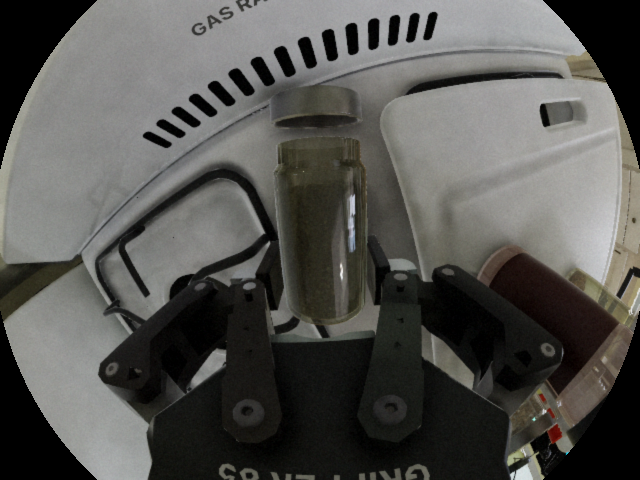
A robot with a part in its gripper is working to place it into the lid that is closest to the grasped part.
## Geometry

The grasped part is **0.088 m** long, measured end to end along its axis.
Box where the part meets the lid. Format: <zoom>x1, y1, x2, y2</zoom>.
<zoom>130, 10, 440, 320</zoom>
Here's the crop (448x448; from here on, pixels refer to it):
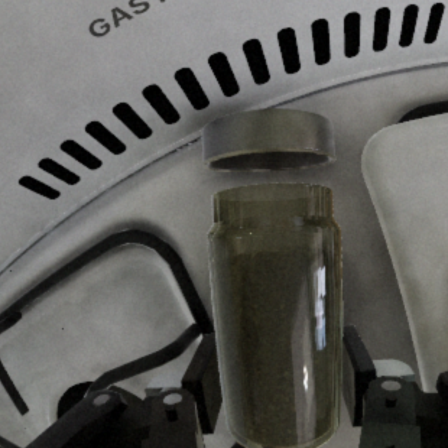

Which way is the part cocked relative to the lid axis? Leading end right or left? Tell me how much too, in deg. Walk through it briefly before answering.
Leading end at (271, 192)
50 mm back along its center line: (279, 336)
If it were straight, that would be at (279, 332)
The difference has a component of 0.7 px left
At about 2.76 px/mm, that's 0.7 / 2.76 = 0.3 mm
Its back end leans asin(0.3 / 50) = 0° that way
Answer: 0°

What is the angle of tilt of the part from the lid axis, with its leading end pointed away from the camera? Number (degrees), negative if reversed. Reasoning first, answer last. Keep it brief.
If it were straight, the part would be seen about 86° from end-on
It's seen about 81° from end-on
Its back end leans 86 - 81 = 5° towards the camera, so its leading end points away from the camera
Answer: +5

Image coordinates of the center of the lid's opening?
(268, 162)

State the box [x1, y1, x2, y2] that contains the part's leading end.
[211, 181, 332, 201]

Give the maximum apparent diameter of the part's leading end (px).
121 px

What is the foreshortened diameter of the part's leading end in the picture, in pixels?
18 px

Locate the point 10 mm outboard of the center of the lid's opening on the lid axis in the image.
(270, 190)

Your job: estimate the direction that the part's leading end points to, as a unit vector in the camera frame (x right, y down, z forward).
[-0.05, -0.96, -0.27]

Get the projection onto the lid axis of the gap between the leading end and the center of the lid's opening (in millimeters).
11.1 mm

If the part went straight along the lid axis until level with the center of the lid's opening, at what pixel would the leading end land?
(269, 160)

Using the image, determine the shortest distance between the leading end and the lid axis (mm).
3.5 mm
